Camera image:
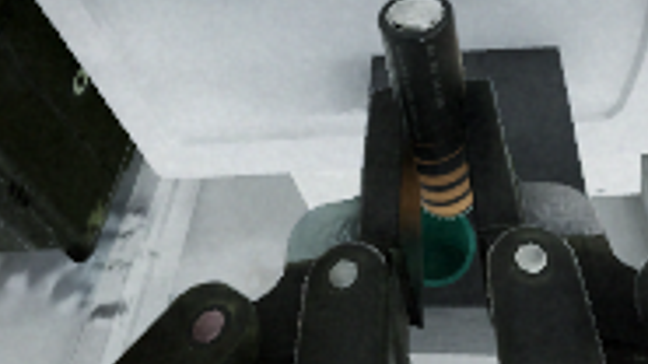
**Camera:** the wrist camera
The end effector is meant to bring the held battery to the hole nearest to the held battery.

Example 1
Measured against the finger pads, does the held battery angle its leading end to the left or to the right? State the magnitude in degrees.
0 degrees

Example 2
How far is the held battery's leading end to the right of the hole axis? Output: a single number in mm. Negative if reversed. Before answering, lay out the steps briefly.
Leading end at [449, 194], hole at [434, 242]
Gap along the axis ≈ 28.7 mm
Pushed straight in, it lands at [460, 256]
Its miss has a component of 23.2 px to the right
Scale that way ≈ 4.07 px/mm
Offset = 23.2 / 4.07 = 5.7 mm
Final answer: +5.7

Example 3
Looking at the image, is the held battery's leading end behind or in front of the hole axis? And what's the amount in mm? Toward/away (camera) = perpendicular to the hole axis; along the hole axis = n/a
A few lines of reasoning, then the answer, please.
Leading end at [449, 194], hole at [434, 242]
Gap along the axis ≈ 28.7 mm
Pushed straight in, it lands at [460, 256]
Its miss has a component of 18.6 px toward the viewer
Scale that way ≈ 4.22 px/mm
Offset = 18.6 / 4.22 = 4.4 mm
Final answer: in front, 4.4 mm

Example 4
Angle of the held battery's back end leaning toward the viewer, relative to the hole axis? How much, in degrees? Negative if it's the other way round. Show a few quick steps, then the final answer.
Leading end at [449, 194]
50 mm back along its center line: [414, 14]
If it were straight, that would be at [423, 42]
The difference has a component of 31.3 px away from the viewer
At about 4.28 px/mm, that's 31.3 / 4.28 = 7.3 mm
Its back end leans asin(7.3 / 50) = 8° that way, so its leading end points toward the viewer
Final answer: -8

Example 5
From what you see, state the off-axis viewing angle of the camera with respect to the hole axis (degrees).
26 degrees

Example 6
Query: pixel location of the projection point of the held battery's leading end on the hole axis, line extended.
[420, 180]
